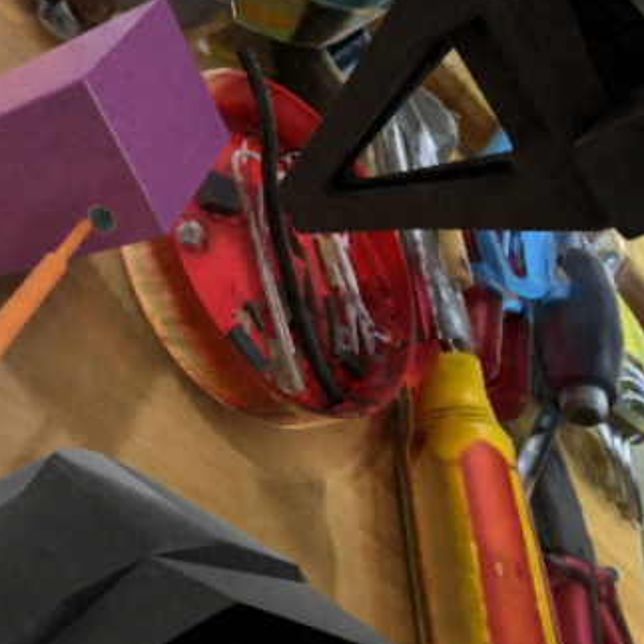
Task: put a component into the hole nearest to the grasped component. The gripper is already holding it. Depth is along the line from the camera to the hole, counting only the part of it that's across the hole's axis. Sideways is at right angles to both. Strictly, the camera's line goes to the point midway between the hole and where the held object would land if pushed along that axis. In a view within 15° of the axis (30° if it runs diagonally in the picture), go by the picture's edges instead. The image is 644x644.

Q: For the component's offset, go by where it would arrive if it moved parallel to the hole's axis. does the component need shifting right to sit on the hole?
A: yes

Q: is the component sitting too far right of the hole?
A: no

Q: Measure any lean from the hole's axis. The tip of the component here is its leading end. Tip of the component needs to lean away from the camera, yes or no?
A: No

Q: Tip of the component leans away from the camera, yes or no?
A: Yes

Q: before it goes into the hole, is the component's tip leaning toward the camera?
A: no
